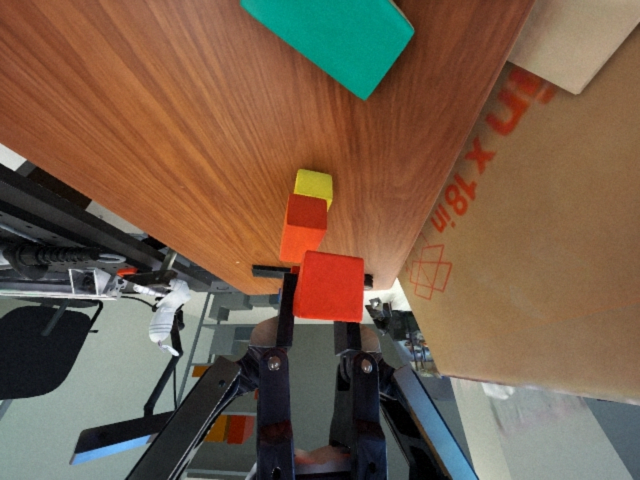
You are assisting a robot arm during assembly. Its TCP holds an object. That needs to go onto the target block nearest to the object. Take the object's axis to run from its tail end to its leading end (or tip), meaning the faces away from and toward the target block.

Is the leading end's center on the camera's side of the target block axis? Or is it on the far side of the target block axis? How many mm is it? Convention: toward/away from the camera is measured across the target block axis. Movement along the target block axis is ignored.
camera's side, 33.9 mm

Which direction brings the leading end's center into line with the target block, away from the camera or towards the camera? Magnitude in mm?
away, 33.9 mm

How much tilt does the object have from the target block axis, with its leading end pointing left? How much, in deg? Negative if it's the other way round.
-3.4

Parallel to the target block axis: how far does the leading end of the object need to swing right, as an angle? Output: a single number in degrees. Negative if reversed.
-3.4

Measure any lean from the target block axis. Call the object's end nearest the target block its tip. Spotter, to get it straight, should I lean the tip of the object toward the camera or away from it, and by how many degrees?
Away from the camera, 14.0°

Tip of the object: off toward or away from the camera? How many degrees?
Toward, 14.0°

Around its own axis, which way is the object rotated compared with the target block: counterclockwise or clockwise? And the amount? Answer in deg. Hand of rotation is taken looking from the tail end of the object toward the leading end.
clockwise, 0.3 deg

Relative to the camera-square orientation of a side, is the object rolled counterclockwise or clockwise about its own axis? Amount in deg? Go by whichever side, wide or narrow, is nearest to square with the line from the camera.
clockwise, 13.3 deg

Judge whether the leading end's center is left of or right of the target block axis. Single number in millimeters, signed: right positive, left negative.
+14.5

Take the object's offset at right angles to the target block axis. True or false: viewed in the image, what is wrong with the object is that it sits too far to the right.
True

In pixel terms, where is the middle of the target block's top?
[300, 248]

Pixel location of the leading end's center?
[320, 263]

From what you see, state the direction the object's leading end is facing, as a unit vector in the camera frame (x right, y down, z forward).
[0.08, -0.95, 0.29]

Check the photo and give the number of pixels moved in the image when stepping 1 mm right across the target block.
1.2

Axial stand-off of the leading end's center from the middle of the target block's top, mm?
27.7 mm

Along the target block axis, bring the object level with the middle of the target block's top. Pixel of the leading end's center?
[321, 225]
